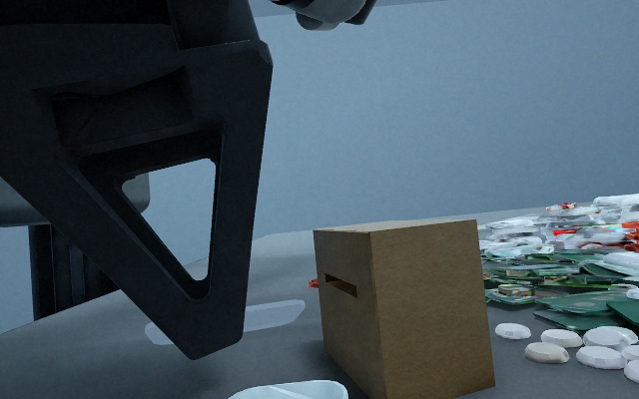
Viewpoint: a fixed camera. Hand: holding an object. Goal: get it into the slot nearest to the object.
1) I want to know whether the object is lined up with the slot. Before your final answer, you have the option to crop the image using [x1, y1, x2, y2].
[30, 29, 400, 399]
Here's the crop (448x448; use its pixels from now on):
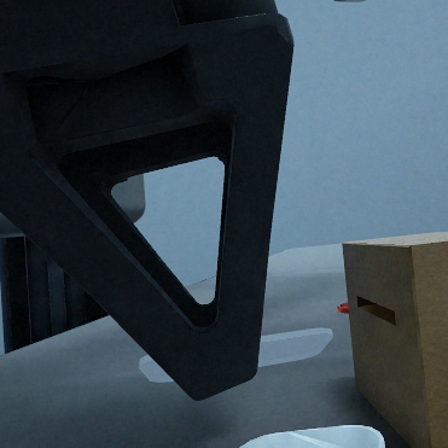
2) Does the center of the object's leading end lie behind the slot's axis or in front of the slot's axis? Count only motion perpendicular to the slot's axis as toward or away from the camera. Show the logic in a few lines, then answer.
Leading end at [326, 342], slot at [374, 308]
Gap along the axis ≈ 16.9 mm
Pushed straight in, it lands at [381, 332]
Its miss has a component of 3.3 px toward the viewer
Scale that way ≈ 1.07 px/mm
Offset = 3.3 / 1.07 = 3.1 mm
So: In front
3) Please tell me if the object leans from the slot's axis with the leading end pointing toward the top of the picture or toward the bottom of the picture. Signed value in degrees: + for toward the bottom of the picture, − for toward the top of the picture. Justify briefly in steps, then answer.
Leading end at [326, 342]
30 mm back along its center line: [215, 360]
If it were straight, that would be at [215, 362]
The difference has a component of 2.1 px toward the top of the picture
At about 3.99 px/mm, that's 2.1 / 3.99 = 0.5 mm
Its back end leans asin(0.5 / 30) = 1° that way, so its leading end points toward the bottom of the picture
So: 1
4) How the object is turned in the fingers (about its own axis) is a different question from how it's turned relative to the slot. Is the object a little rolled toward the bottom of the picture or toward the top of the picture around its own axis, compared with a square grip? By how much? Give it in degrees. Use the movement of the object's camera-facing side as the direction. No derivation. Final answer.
Up, 27°
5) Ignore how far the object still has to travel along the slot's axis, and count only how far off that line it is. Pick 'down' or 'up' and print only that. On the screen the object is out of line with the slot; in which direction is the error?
down
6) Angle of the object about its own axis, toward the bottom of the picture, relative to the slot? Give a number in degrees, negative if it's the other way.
-26
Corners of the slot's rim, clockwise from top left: [356, 295], [394, 311], [396, 326], [357, 307]
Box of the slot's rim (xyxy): [356, 295, 396, 326]
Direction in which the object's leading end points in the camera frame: [0.95, -0.06, 0.31]
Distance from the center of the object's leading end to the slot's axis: 7.8 mm
